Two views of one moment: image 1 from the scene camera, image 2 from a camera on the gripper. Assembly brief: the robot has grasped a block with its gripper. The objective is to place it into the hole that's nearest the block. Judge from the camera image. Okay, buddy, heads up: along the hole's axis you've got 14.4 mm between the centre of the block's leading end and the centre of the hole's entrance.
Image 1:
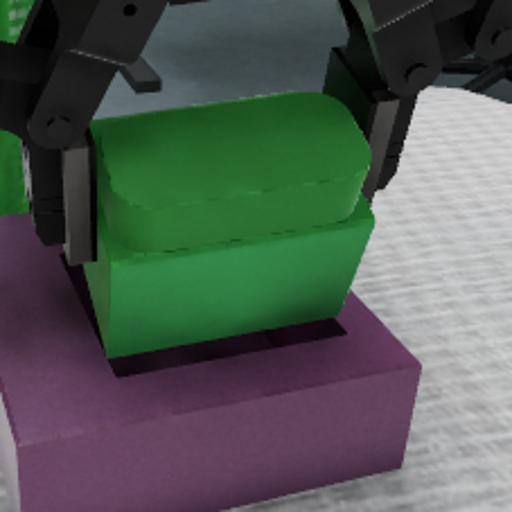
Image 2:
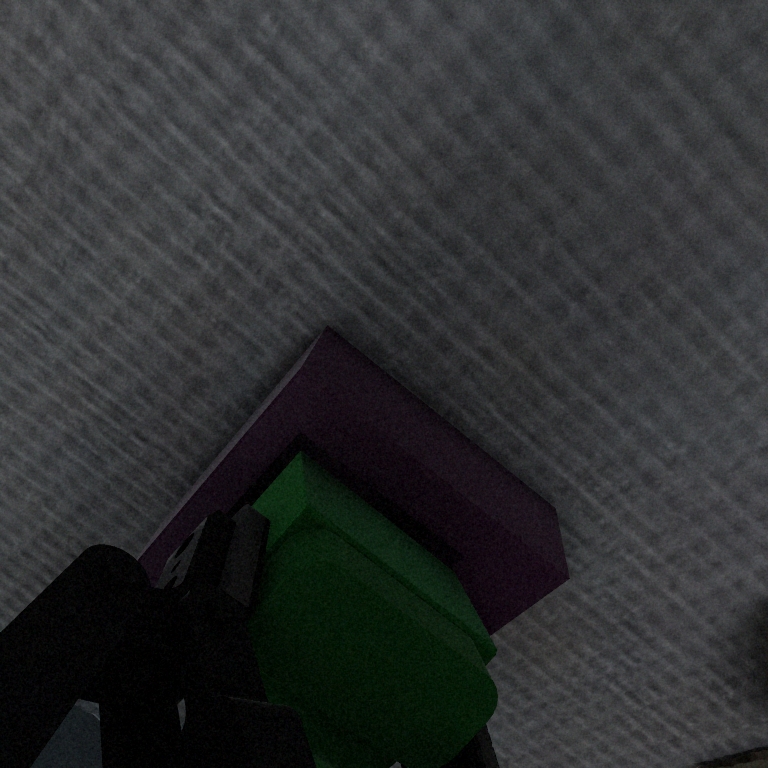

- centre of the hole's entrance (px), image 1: [193, 291]
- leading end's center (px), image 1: [193, 246]
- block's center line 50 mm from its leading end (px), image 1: [214, 111]
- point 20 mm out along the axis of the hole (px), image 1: [196, 228]
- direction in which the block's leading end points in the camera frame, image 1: [-0.01, 0.63, 0.77]
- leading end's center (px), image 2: [314, 588]
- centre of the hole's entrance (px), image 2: [324, 553]
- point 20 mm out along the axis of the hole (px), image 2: [309, 601]
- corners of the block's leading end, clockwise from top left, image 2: [300, 450], [455, 572], [327, 713], [163, 605]
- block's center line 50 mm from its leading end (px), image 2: [328, 711]
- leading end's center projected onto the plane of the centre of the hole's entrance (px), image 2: [325, 554]
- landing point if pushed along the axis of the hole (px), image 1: [191, 290]

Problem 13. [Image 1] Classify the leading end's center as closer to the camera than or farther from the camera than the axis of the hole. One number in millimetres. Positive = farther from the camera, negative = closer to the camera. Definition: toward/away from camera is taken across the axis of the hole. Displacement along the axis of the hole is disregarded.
0.1

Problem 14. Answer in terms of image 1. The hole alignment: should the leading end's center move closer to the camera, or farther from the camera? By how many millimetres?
closer, 0.1 mm

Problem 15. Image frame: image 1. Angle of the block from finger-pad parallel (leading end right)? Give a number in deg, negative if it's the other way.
0

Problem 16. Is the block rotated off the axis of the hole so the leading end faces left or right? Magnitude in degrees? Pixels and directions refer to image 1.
left, 4 deg

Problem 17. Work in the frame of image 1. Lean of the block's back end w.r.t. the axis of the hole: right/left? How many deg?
right, 4 deg

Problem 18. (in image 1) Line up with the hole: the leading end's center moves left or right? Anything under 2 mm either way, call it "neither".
neither

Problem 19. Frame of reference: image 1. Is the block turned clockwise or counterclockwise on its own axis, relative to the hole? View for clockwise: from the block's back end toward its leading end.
clockwise

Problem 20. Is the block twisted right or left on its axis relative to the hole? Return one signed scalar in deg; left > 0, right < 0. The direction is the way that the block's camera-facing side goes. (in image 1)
3

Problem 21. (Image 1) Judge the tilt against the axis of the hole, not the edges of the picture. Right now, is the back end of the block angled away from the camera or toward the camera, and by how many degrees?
Toward the camera, 21 degrees

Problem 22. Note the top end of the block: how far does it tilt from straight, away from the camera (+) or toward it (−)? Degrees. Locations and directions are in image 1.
-21°

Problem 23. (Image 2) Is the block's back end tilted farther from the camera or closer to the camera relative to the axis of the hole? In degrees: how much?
closer, 18 deg

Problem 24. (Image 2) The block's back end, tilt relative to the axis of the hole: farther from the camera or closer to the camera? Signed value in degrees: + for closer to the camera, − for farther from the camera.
18
